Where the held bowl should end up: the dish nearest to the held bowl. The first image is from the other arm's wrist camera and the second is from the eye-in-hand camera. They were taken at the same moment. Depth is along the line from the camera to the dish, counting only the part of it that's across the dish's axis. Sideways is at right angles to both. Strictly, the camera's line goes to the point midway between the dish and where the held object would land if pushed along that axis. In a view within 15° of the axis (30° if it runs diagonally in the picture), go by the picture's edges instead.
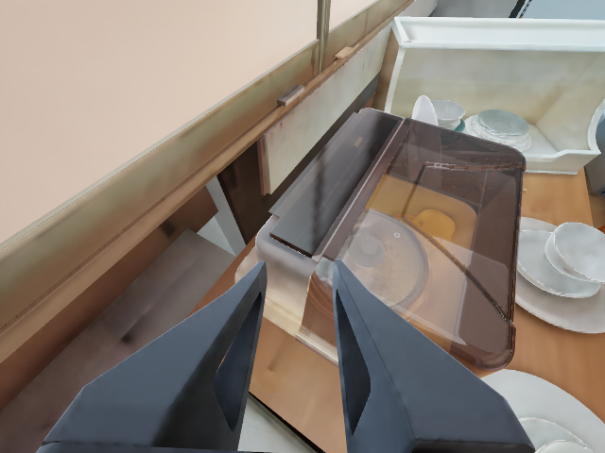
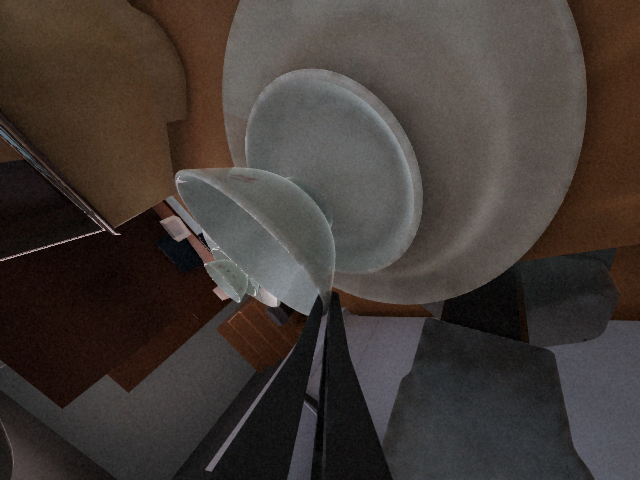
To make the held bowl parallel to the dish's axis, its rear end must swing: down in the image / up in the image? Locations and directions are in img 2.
up

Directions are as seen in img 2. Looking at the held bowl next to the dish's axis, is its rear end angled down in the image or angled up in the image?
down

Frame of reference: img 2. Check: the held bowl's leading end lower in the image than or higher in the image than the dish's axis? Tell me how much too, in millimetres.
0.0 mm

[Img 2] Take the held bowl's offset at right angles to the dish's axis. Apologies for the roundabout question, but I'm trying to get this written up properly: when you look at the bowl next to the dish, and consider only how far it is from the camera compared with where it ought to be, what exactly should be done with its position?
Move it closer to the camera

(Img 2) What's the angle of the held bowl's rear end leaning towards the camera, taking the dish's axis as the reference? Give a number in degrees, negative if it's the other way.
-5.8

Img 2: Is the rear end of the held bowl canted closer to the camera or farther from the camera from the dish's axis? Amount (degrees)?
5.8° farther
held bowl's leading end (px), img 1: (556, 261)
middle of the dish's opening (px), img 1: (554, 260)
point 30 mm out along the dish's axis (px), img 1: (569, 253)
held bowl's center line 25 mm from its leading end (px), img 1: (570, 257)
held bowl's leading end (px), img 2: (305, 206)
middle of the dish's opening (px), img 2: (313, 201)
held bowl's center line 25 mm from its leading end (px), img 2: (284, 226)
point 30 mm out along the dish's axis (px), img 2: (287, 220)
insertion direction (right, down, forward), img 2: [0.57, -0.56, 0.60]
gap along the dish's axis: 4.7 mm
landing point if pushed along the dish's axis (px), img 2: (309, 204)
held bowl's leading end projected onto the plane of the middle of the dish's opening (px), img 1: (554, 262)
